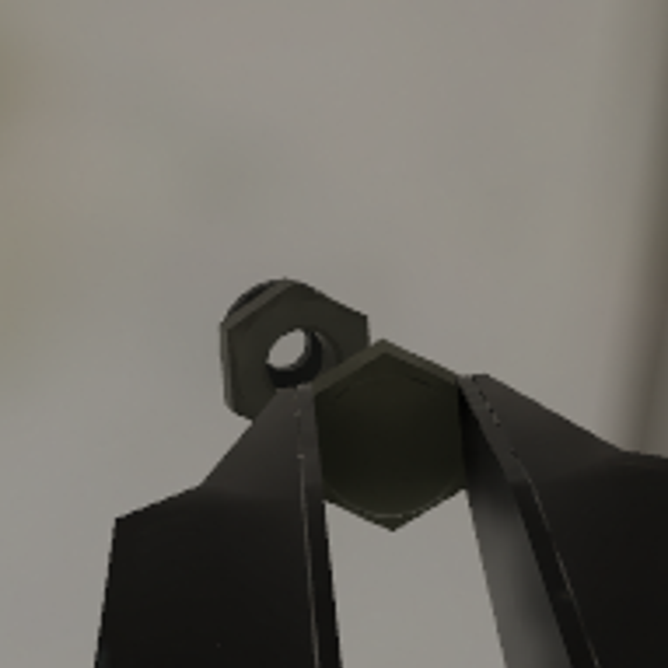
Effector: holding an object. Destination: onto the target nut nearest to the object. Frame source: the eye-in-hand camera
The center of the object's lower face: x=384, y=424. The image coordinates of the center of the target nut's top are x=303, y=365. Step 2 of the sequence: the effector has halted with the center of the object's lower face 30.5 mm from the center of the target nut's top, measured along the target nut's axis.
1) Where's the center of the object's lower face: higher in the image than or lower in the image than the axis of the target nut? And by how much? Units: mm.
0 mm
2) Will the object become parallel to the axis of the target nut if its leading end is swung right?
No
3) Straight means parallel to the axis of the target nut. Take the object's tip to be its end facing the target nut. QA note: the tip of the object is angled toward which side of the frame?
Right
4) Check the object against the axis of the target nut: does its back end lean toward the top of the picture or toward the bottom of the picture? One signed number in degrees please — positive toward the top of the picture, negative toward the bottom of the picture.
-11
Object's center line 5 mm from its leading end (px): x=390, y=448
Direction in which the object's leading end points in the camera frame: [0.00, -0.30, 0.96]
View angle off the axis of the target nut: 15°
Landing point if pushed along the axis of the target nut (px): x=303, y=367
